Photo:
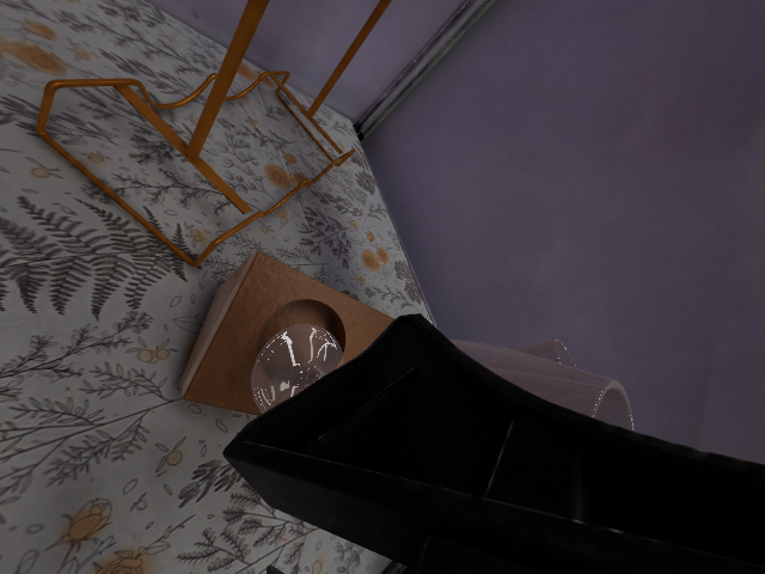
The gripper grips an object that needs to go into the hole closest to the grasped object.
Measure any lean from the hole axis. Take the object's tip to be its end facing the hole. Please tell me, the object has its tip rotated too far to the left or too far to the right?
Too far to the left.

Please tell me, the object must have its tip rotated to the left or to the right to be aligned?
To the right.

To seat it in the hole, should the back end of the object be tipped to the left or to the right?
left

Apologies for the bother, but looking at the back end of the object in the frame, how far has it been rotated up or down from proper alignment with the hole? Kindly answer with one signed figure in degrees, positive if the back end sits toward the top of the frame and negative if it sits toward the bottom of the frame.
+4°

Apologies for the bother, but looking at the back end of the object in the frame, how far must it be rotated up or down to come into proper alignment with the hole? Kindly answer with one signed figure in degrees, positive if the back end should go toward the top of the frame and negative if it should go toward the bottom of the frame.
-4°

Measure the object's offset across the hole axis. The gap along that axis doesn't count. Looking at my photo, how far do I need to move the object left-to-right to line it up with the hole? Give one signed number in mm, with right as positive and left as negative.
+10.8 mm

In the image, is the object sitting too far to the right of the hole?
No

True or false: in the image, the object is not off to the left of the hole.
False

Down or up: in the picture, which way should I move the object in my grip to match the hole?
up

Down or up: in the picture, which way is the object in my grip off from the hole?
down
